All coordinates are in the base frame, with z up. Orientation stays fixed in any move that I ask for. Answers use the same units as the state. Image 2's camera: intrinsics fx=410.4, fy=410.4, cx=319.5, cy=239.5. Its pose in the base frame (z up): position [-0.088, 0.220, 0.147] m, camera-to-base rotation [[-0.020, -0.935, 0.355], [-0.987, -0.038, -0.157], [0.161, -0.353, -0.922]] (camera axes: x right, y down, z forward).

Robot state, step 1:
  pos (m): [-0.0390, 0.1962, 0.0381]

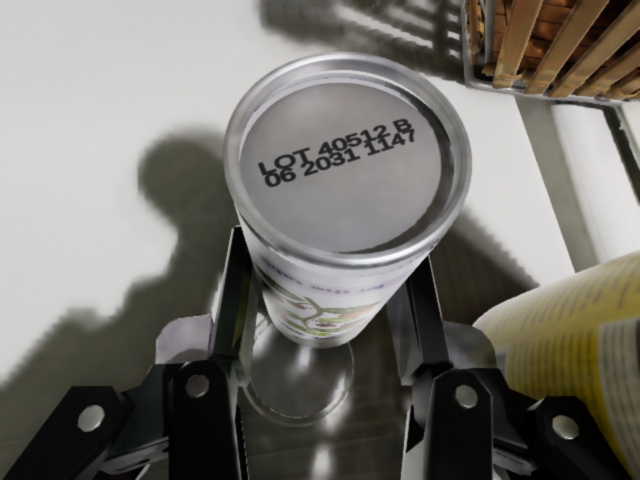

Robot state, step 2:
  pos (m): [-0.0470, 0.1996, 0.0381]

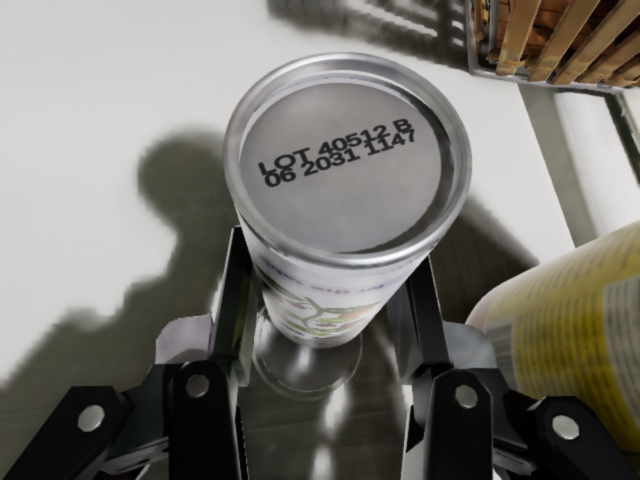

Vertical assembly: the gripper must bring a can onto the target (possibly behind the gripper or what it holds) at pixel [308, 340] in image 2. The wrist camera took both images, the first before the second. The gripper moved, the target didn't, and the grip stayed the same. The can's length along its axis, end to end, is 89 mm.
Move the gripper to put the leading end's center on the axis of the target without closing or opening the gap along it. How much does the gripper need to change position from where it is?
[-0.0171, 0.0043, 0.0000]
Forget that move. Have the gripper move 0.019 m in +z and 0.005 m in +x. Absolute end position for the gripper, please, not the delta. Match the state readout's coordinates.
[-0.0420, 0.1996, 0.0571]
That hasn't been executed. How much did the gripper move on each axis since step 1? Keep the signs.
[-0.0080, 0.0034, 0.0000]
